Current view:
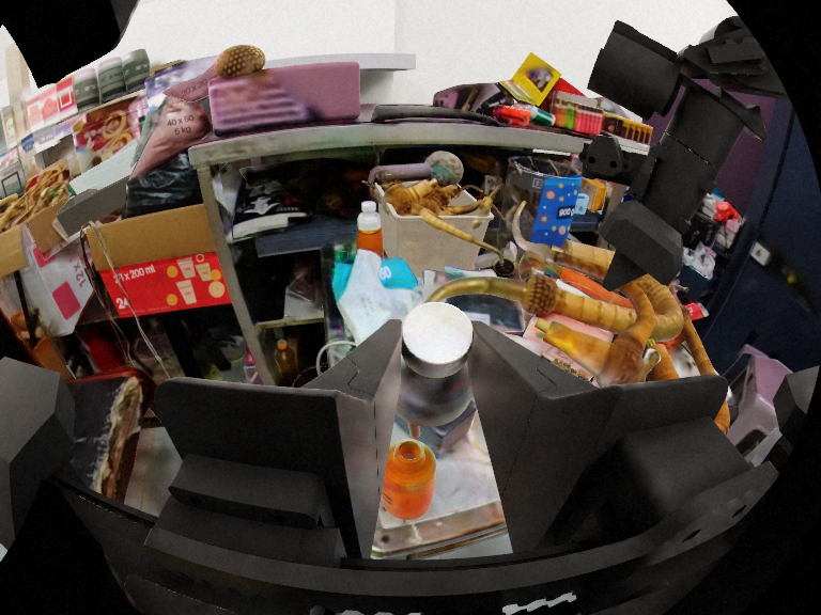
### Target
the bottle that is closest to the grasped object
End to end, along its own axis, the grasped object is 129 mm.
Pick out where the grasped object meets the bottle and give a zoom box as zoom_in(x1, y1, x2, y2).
zoom_in(360, 380, 470, 490)
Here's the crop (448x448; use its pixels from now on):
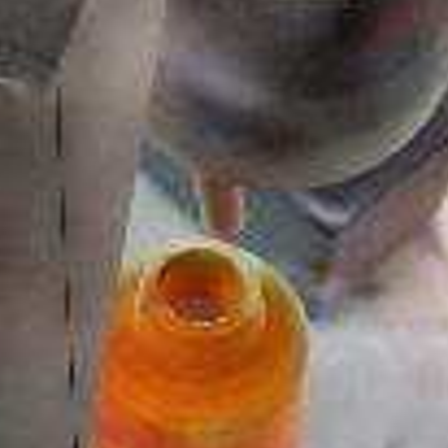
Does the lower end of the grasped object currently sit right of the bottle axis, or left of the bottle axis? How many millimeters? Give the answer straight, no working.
2.9 mm right
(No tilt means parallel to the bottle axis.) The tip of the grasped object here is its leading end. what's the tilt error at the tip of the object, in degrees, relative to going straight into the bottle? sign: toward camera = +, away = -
-17°
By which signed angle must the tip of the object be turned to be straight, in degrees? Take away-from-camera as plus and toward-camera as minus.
-17°
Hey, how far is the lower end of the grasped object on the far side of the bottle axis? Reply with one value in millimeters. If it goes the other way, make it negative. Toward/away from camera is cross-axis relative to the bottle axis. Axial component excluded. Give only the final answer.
-0.1
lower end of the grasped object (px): (223, 217)
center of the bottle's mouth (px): (200, 286)
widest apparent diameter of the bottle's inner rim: 85 px
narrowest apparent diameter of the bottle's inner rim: 72 px
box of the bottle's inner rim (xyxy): [158, 250, 243, 323]
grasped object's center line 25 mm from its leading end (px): (230, 174)
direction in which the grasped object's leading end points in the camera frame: [-0.03, 0.58, 0.82]
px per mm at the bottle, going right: 5.9
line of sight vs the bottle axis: 28 deg
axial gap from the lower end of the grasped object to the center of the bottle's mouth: 24.0 mm
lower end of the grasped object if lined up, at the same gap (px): (204, 215)
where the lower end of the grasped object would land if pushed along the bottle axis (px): (217, 288)
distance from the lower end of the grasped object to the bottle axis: 2.9 mm
